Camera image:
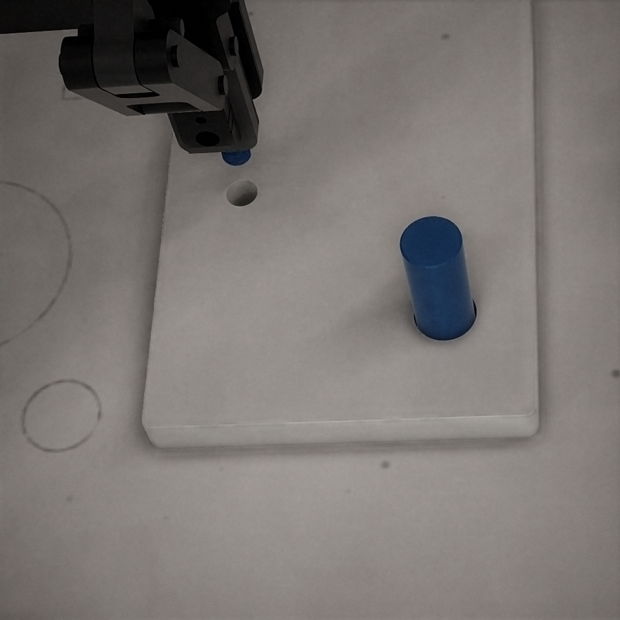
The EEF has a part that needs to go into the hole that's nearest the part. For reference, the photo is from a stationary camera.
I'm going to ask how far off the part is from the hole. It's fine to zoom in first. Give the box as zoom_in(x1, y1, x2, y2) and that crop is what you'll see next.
zoom_in(200, 140, 300, 240)
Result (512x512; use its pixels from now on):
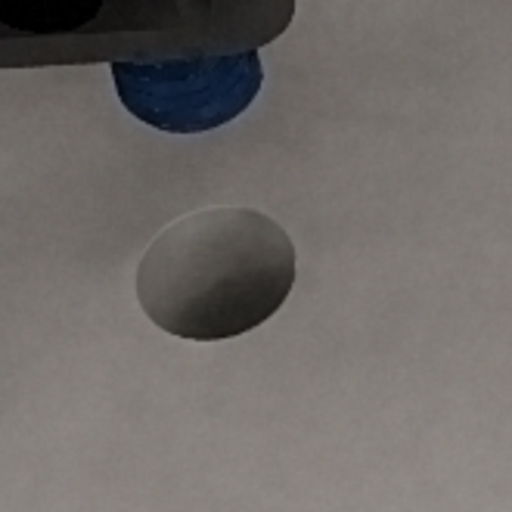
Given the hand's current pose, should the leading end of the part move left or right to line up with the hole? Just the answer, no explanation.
left
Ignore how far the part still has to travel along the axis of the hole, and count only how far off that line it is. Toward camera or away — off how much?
5.8 mm away from the camera.
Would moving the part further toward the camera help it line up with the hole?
Yes
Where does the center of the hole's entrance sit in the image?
[215, 271]
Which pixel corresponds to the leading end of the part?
[189, 80]
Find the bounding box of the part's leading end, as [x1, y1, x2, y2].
[116, 23, 262, 137]
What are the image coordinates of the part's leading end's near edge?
[207, 133]
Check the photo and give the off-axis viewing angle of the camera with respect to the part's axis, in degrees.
41°
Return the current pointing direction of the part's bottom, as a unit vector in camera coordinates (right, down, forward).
[0.14, 0.58, 0.80]
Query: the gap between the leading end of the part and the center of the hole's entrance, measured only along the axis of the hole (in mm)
9.8 mm
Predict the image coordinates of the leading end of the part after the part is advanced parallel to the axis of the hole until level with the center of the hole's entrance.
[223, 182]
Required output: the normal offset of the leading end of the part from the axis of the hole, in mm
6.1 mm
